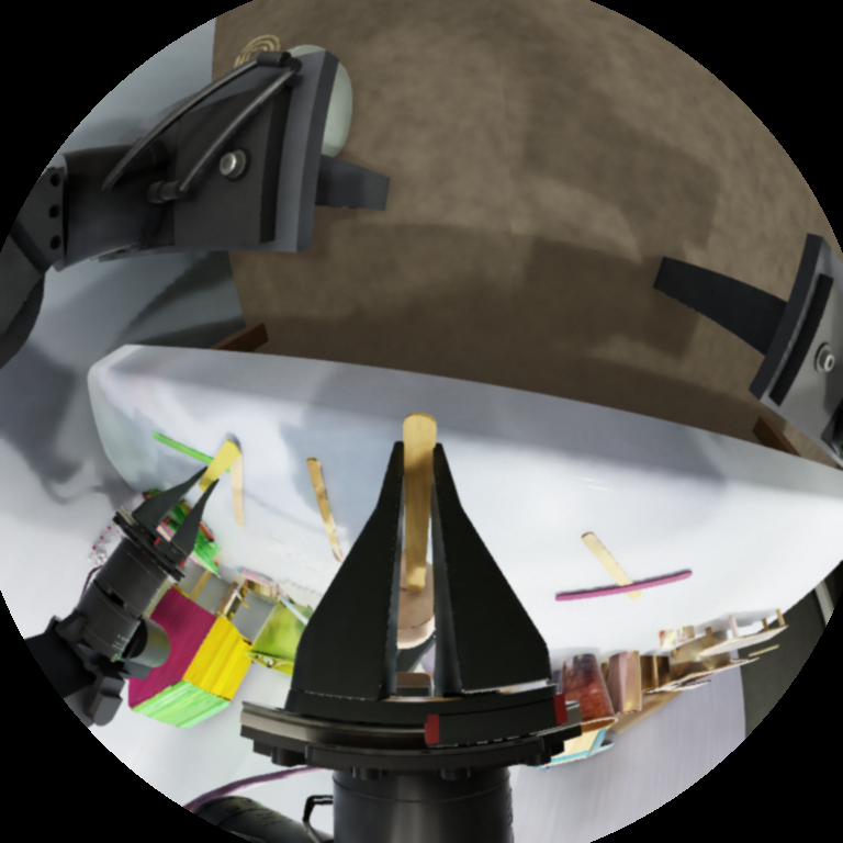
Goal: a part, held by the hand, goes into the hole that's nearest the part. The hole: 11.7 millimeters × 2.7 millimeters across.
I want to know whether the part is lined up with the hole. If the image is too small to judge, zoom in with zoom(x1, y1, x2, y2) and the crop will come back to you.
zoom(370, 540, 480, 650)
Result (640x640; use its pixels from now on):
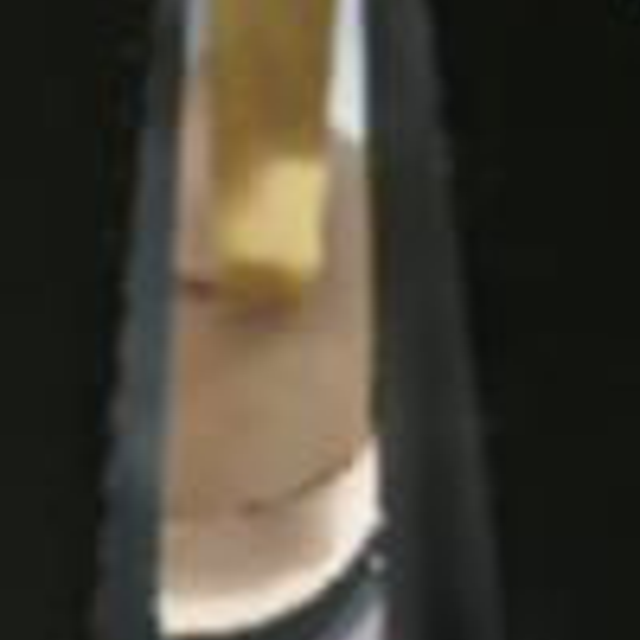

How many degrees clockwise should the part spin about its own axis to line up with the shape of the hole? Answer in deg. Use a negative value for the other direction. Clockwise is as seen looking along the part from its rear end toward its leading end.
5

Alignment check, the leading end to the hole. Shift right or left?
left
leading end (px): (263, 302)
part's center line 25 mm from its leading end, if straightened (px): (272, 208)
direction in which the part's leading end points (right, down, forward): [-0.03, 0.81, 0.59]
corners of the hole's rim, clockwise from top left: (140, 262), (240, 289), (233, 310), (133, 282)
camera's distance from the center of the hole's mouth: 21.5 cm

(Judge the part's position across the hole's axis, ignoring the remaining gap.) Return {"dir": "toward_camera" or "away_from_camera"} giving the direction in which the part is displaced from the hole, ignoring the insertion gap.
{"dir": "toward_camera"}

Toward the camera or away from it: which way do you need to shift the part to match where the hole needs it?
Away
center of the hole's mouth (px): (186, 286)
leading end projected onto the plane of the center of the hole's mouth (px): (263, 309)
